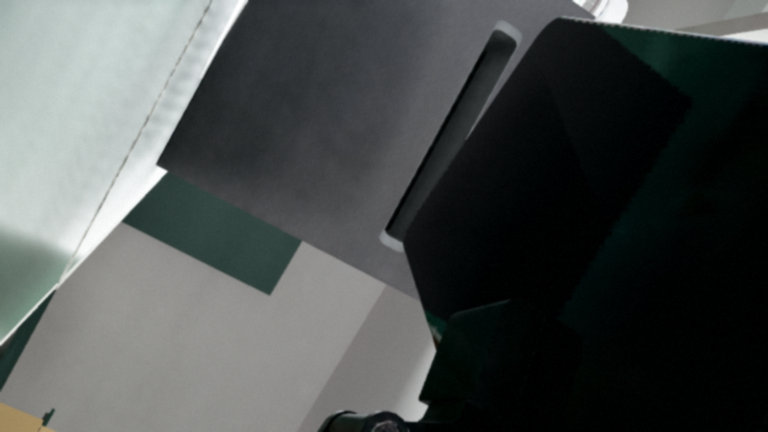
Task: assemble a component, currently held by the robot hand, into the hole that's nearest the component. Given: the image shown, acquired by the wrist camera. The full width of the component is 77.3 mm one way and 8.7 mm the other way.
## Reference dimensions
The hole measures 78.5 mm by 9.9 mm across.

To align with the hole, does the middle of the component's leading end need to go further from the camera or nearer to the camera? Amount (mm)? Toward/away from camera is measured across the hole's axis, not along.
Further, 2.1 mm

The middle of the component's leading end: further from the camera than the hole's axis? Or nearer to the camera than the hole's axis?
Nearer

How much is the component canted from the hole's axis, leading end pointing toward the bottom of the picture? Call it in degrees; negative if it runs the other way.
-11

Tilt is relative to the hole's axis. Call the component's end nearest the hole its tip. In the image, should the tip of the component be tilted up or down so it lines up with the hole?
down

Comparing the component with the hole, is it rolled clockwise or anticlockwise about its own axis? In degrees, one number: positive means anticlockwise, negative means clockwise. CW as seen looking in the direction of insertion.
-2

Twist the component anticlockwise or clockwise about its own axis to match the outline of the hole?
Anticlockwise

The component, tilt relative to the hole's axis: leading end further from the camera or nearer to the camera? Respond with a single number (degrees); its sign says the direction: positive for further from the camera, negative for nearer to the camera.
7

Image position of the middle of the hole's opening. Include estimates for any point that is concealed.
(451, 136)

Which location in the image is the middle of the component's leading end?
(483, 137)

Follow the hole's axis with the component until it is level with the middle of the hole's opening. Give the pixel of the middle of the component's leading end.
(445, 134)

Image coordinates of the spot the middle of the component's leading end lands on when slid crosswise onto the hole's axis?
(489, 139)
